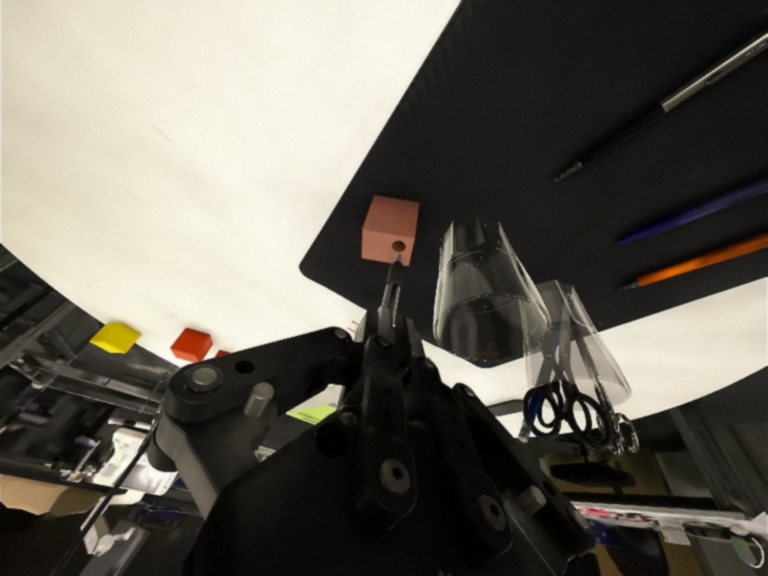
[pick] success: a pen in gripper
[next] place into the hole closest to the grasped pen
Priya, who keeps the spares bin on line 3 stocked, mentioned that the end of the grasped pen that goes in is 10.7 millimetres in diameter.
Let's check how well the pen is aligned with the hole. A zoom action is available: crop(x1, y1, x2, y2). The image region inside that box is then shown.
crop(350, 200, 450, 300)
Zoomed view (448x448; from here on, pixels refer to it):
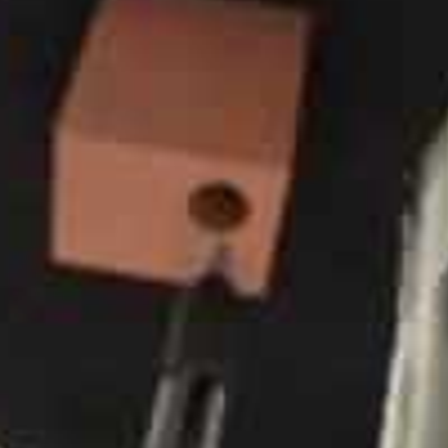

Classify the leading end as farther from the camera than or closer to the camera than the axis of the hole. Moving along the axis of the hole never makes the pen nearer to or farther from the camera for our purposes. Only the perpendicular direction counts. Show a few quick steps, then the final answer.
Leading end at [222, 244], hole at [218, 207]
Gap along the axis ≈ 14.2 mm
Pushed straight in, it lands at [231, 194]
Its miss has a component of 15.1 px closer to the camera
Scale that way ≈ 4.13 px/mm
Offset = 15.1 / 4.13 = 3.7 mm
Answer: Closer

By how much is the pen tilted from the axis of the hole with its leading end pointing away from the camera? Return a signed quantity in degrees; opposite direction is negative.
5

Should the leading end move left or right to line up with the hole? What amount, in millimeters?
2.0 mm left
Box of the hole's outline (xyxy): [187, 182, 249, 232]
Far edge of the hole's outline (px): [214, 231]
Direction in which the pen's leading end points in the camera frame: [0.16, -0.68, 0.72]
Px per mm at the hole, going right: 5.3
